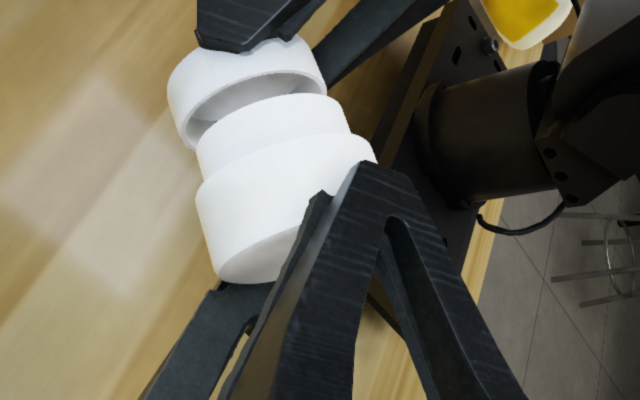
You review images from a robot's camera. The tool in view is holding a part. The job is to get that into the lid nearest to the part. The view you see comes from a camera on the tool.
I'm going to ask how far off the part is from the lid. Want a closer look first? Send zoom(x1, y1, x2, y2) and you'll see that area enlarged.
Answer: zoom(80, 0, 390, 310)
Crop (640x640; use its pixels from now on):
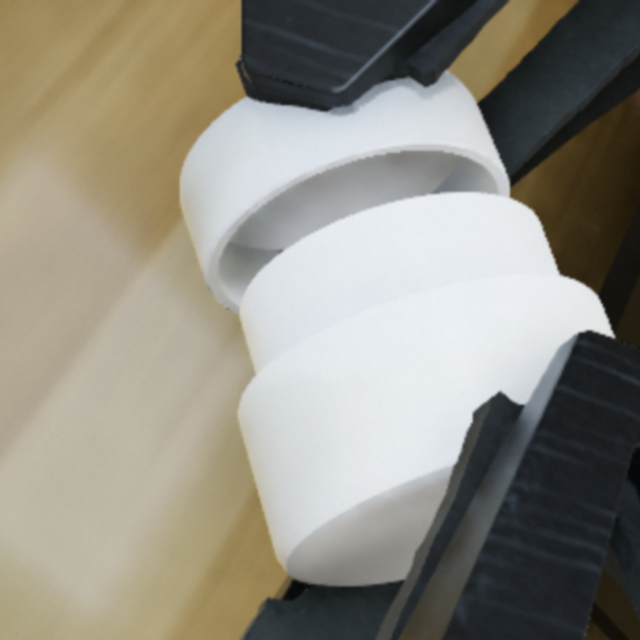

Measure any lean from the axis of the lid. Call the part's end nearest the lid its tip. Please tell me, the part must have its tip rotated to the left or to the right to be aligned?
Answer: To the left.

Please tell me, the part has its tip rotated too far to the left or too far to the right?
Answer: Too far to the right.

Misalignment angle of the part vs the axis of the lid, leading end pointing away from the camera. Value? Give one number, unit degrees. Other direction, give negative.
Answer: -1

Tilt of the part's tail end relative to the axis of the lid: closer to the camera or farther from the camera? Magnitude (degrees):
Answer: 1 degree farther

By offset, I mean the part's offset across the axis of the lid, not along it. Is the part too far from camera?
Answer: No
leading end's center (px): x=393, y=279
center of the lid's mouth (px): x=361, y=240
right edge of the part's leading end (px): x=542, y=230
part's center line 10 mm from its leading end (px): x=425, y=376
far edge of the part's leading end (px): x=414, y=335
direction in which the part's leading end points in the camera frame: [-0.31, -0.90, 0.31]
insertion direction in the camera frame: [-0.35, -0.88, 0.33]
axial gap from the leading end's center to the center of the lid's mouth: 12.7 mm
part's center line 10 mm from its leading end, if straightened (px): x=429, y=373
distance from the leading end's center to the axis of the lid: 14.6 mm
